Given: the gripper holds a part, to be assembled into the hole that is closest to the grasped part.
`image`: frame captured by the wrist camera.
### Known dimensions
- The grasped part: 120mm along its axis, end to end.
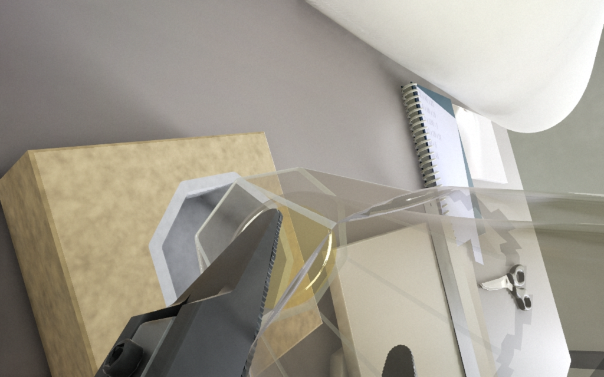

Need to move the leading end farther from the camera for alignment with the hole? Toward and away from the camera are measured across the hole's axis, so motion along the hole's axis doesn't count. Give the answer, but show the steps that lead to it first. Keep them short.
Leading end at (276, 246), hole at (233, 254)
Gap along the axis ≈ 31.5 mm
Pushed straight in, it lands at (226, 256)
Its miss has a component of 7.4 px closer to the camera
Scale that way ≈ 1.82 px/mm
Offset = 7.4 / 1.82 = 4.1 mm
=> yes
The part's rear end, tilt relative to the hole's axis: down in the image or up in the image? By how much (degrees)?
23° down
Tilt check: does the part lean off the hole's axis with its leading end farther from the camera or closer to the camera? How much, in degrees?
26° farther
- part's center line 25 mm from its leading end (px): (305, 271)
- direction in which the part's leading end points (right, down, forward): [-0.43, -0.19, 0.88]
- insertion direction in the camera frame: [-0.74, 0.24, 0.63]
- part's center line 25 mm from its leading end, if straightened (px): (327, 236)
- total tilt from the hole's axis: 34°
